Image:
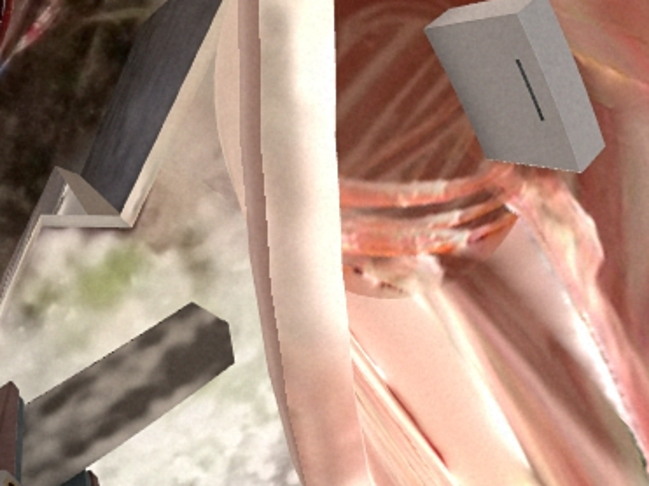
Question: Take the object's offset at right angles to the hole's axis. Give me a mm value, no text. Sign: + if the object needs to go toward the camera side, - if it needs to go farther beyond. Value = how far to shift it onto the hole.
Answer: -2
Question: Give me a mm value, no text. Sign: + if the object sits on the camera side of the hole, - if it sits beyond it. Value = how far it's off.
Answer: 2
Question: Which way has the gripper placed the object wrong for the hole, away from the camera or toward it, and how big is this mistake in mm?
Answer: Toward the camera, 2 mm.
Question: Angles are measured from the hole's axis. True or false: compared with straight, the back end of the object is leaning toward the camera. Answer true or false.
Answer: false
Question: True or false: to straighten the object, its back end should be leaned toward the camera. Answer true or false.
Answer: true
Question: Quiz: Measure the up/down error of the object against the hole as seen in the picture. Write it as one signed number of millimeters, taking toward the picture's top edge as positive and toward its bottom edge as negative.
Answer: +6 mm
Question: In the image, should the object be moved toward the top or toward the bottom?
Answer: Bottom
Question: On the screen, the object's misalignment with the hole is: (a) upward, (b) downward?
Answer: (a) upward
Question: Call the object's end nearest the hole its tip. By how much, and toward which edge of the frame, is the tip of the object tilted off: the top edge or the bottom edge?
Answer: 2° toward the bottom edge
